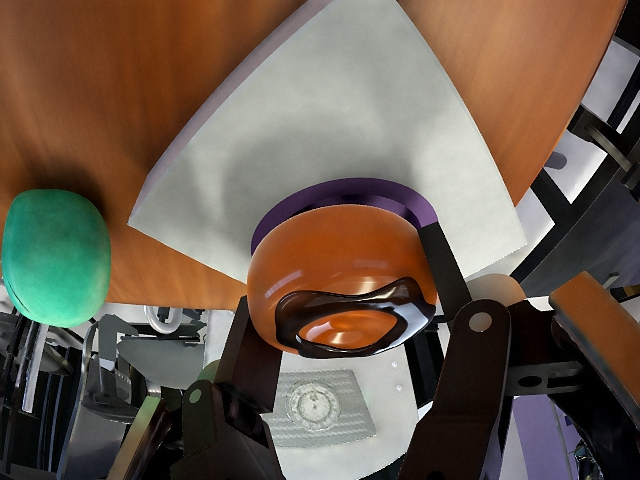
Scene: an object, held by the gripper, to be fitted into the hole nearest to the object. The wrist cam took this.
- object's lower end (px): (338, 263)
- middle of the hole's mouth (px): (347, 252)
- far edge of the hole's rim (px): (352, 290)
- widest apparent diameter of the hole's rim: 154 px
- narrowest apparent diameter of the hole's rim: 95 px
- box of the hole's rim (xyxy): [269, 194, 422, 292]
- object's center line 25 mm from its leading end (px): (347, 329)
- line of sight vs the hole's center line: 53.1°
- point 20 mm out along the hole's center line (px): (354, 295)
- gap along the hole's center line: 13.5 mm
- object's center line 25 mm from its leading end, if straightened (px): (347, 330)
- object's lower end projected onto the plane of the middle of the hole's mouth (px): (333, 233)
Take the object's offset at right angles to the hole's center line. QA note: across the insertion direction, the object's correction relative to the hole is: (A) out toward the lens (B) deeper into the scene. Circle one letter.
B
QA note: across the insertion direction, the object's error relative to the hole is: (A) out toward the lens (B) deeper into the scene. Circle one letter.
A
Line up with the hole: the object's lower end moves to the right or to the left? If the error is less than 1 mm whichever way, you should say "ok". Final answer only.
right
